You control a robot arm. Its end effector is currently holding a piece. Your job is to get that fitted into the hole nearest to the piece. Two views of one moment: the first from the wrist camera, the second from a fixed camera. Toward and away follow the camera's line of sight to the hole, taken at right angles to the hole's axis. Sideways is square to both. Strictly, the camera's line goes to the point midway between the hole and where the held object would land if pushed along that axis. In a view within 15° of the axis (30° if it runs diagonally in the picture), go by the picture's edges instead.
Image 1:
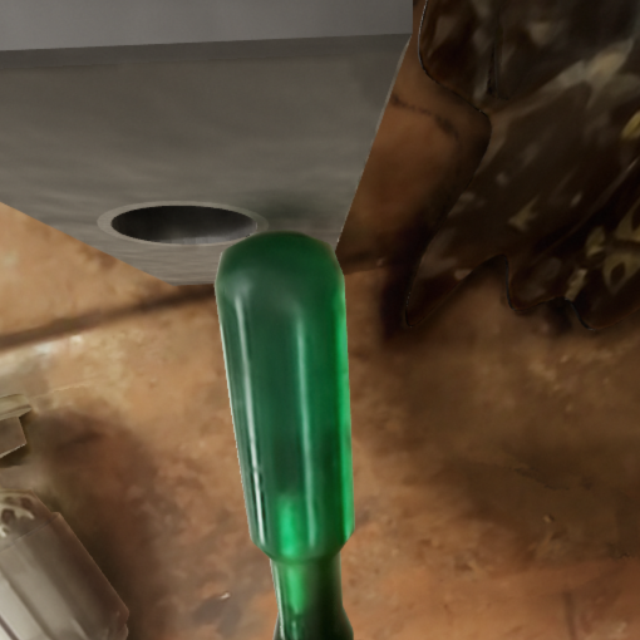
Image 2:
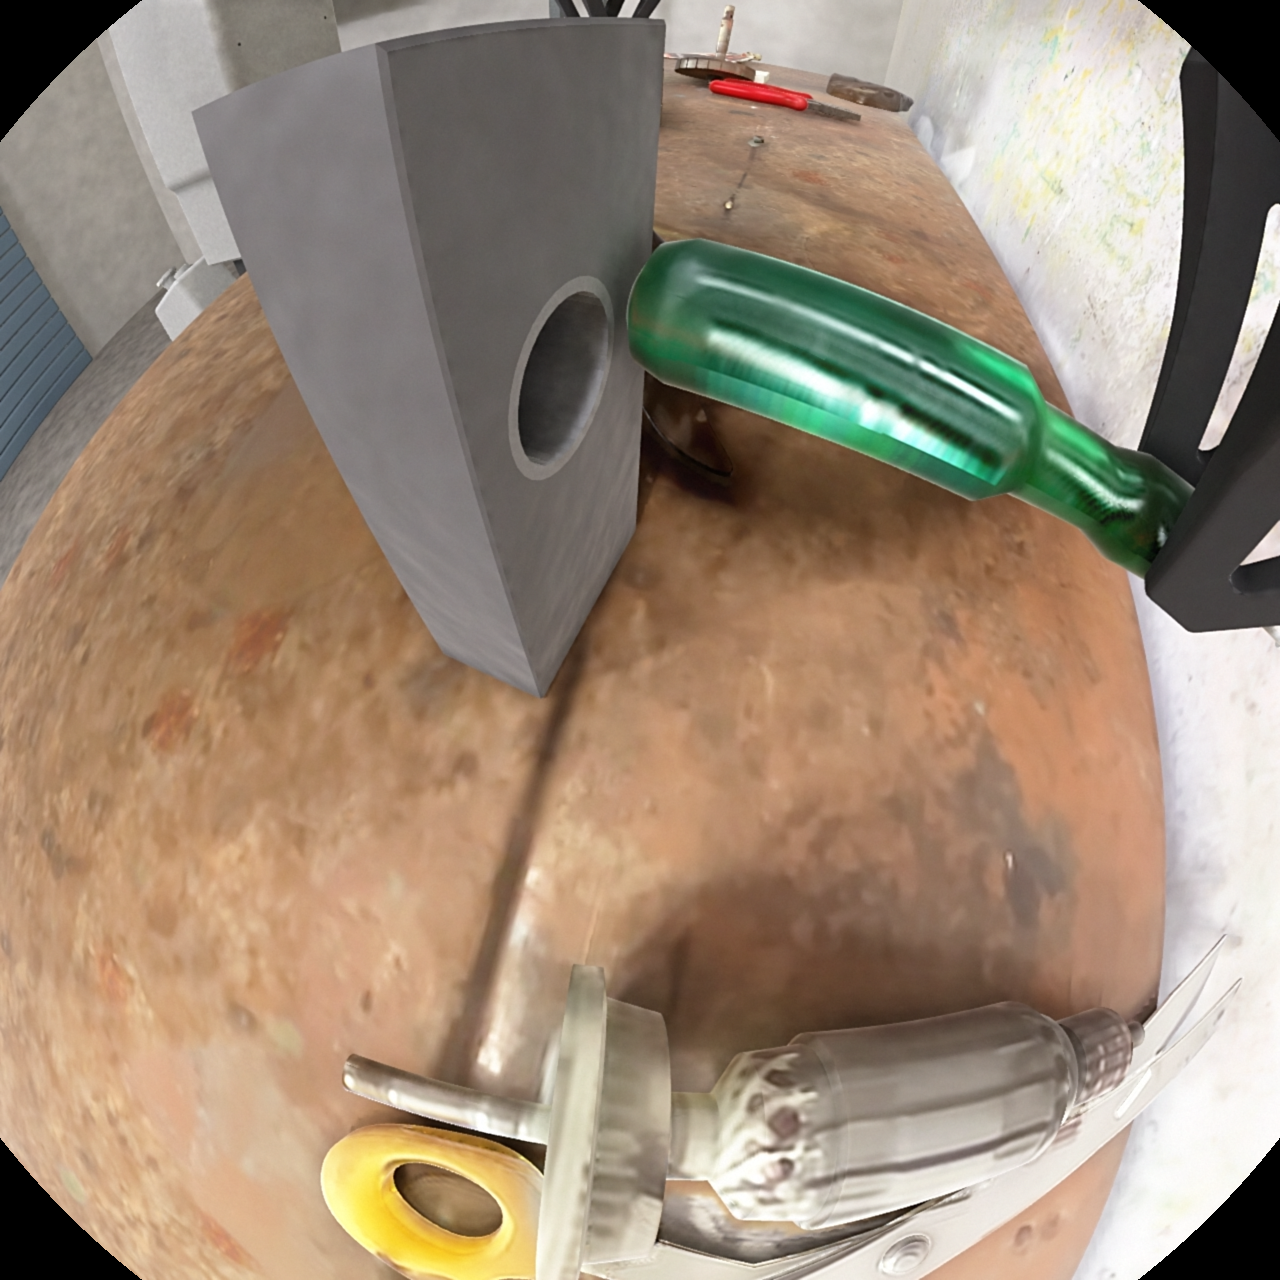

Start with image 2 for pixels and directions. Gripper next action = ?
Shift the piece 14.5 mm down in the image and 10.1 mm toward the camera. Then guide it straight in.
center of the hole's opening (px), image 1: [187, 227]
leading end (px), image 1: [275, 233]
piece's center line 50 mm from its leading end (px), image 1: [298, 498]
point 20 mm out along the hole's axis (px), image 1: [201, 340]
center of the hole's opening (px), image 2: [567, 379]
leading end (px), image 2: [636, 298]
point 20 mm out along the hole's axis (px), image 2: [701, 418]
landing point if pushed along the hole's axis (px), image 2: [618, 294]
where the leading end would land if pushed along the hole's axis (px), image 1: [273, 213]

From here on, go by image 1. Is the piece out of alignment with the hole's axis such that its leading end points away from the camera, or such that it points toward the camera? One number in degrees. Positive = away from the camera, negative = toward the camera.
-1

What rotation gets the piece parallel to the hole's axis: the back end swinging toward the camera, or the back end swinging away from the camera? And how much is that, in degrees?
toward, 1°

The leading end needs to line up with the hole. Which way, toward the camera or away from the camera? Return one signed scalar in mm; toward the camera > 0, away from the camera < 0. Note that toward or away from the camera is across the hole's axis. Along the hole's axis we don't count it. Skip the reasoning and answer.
-8.1
